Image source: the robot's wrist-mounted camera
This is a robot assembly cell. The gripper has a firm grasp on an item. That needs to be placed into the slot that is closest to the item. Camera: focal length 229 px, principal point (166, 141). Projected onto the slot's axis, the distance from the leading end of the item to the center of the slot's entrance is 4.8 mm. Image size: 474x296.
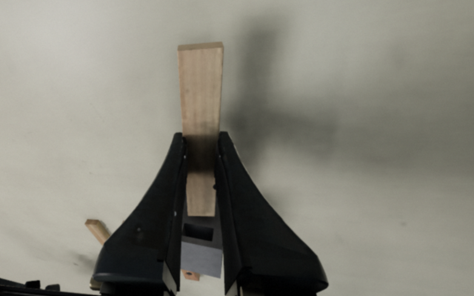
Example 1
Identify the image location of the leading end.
(201, 211)
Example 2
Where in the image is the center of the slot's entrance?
(197, 231)
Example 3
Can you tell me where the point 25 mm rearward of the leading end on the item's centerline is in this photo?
(200, 187)
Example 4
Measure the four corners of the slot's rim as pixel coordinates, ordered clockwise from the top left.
(184, 223), (213, 228), (212, 241), (181, 235)
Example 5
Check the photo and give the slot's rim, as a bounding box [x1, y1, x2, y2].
[181, 223, 213, 241]
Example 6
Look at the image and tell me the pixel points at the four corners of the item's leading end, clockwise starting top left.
(188, 207), (214, 207), (214, 216), (187, 216)
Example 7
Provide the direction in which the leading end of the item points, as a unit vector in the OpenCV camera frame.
[0.10, 0.79, 0.60]
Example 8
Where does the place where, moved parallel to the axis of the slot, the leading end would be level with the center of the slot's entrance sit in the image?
(201, 215)
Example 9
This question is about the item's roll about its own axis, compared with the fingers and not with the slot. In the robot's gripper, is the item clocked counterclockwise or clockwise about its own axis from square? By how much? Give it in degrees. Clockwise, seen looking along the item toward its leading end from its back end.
1.2° counterclockwise
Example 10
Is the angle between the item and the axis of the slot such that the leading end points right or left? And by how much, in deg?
1.2° left
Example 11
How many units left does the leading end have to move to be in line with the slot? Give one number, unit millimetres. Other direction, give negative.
+3.1
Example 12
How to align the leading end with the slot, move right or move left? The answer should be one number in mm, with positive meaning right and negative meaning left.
-3.1
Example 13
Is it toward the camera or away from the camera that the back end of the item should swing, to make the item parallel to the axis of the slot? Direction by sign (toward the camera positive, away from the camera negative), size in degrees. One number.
-0.1
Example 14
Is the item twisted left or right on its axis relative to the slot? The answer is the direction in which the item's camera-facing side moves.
right
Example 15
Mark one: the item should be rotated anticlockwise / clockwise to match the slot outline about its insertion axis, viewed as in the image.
clockwise
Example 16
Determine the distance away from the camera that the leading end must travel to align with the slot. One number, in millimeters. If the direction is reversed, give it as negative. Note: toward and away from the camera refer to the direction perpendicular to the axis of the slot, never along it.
-12.0
